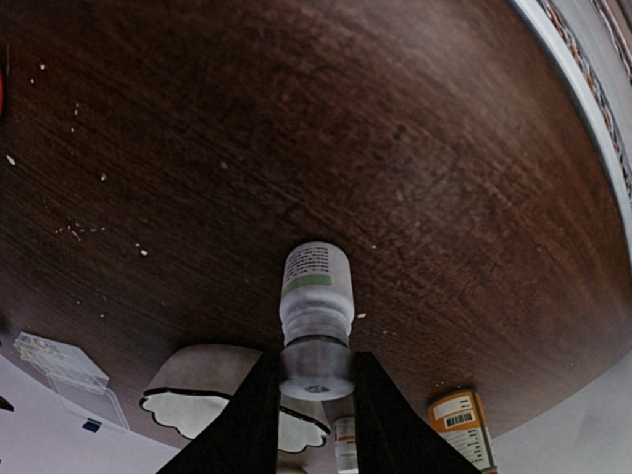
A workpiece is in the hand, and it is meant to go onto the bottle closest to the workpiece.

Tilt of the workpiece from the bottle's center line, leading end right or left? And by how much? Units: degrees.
0°
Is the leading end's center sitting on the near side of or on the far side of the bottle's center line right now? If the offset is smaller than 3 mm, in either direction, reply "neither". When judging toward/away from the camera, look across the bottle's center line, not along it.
neither
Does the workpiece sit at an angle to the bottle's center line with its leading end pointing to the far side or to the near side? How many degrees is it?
5° to the near side
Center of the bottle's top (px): [316, 353]
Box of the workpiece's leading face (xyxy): [279, 340, 354, 372]
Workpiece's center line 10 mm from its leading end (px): [316, 384]
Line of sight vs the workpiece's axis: 64°
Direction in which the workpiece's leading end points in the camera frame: [0.00, -0.65, 0.76]
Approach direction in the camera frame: [0.01, -0.59, 0.81]
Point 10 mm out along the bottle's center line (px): [316, 378]
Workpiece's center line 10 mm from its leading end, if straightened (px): [316, 383]
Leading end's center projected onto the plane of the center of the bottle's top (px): [316, 353]
